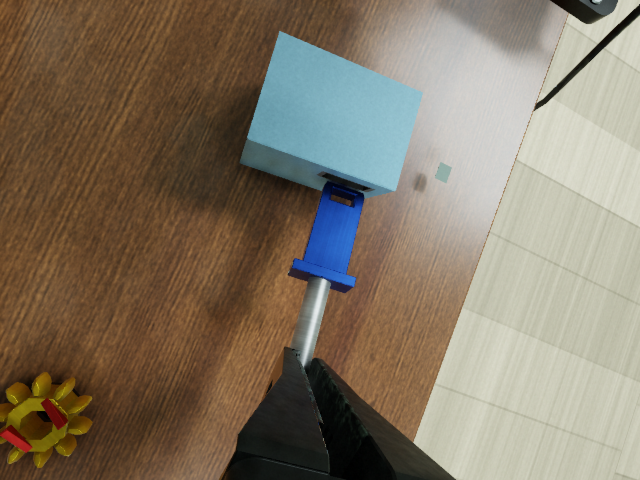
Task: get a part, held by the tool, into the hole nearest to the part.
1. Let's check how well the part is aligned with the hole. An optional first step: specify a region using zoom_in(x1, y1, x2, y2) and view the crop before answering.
zoom_in(230, 140, 410, 320)
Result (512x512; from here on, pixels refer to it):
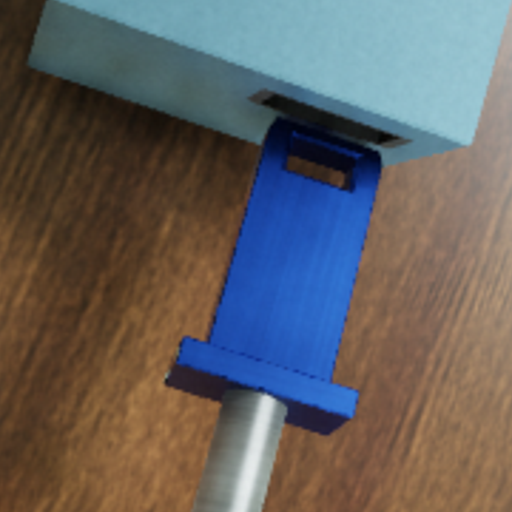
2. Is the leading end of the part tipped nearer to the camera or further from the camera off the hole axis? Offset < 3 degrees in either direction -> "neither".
further
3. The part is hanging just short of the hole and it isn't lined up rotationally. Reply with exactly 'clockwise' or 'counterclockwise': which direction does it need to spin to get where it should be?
clockwise
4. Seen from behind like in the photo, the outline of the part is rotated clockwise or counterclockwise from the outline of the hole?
counterclockwise
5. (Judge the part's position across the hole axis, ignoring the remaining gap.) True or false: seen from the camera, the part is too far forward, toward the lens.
False
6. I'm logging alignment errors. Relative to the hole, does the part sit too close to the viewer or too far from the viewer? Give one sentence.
It sits too far from the viewer.
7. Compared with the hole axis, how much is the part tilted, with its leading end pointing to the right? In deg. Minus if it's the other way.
-1
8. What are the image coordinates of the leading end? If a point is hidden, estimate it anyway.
[324, 141]
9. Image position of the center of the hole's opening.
[329, 120]
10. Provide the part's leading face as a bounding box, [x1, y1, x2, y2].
[266, 113, 383, 168]
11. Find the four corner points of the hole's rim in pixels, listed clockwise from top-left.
[259, 103], [275, 93], [400, 137], [378, 144]
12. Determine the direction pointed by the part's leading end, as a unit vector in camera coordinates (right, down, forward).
[0.25, -0.89, 0.37]
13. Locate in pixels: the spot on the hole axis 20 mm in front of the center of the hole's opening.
[295, 237]
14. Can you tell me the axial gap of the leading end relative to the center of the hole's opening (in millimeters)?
2 mm
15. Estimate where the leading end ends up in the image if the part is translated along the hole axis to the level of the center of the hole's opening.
[327, 129]
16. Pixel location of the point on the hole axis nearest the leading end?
[325, 133]
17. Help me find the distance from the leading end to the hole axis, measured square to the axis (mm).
7 mm
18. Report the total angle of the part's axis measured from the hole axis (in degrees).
18 degrees
